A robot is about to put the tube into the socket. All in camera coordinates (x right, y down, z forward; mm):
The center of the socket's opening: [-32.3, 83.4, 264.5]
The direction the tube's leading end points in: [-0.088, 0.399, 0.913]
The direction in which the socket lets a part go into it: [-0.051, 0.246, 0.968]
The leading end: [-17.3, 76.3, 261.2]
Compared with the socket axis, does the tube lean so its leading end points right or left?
Left
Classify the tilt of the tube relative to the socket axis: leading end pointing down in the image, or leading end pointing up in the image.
Down
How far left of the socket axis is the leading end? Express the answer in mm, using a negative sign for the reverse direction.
-15
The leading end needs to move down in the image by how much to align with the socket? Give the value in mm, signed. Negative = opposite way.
6
